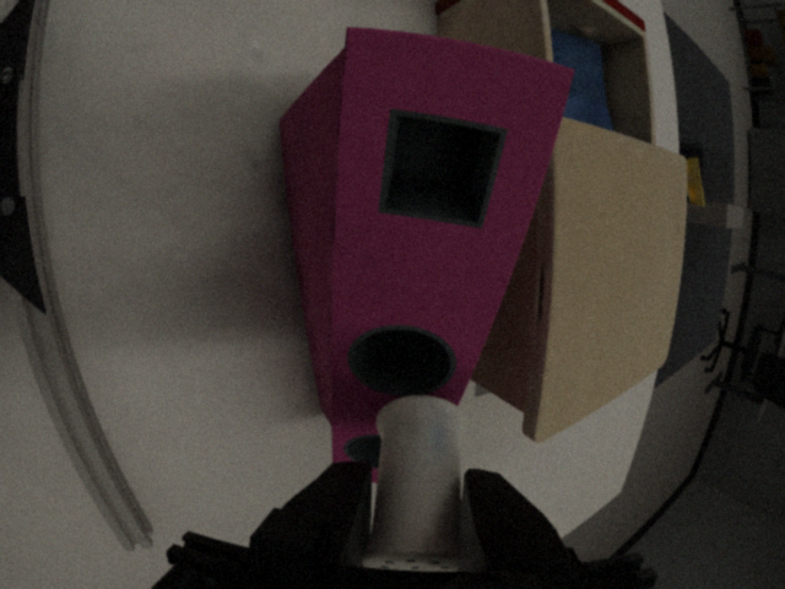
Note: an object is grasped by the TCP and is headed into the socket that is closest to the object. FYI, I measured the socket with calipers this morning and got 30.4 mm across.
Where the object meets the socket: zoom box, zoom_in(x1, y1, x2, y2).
zoom_in(190, 159, 620, 589)
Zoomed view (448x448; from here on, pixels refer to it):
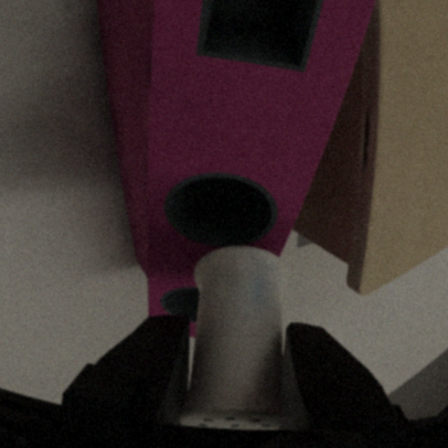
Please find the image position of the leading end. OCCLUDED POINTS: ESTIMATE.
[241, 273]
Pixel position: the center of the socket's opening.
[220, 213]
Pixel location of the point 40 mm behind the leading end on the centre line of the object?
[236, 393]
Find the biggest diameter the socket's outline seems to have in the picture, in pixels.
102 px
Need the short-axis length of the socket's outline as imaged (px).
66 px
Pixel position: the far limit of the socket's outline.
[219, 243]
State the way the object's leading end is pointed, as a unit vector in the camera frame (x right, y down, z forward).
[0.08, -0.58, 0.81]
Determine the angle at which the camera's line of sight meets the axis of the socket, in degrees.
50°
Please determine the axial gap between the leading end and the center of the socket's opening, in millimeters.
9.3 mm
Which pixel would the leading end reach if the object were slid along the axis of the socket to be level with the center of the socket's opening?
[242, 250]
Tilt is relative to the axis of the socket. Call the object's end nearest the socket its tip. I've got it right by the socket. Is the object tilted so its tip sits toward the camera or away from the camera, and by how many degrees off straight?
Tip away from the camera, 3°
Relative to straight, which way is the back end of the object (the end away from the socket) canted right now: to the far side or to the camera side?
Camera side
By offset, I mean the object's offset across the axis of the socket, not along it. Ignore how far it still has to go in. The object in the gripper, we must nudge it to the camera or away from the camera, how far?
To the camera, 18.2 mm.
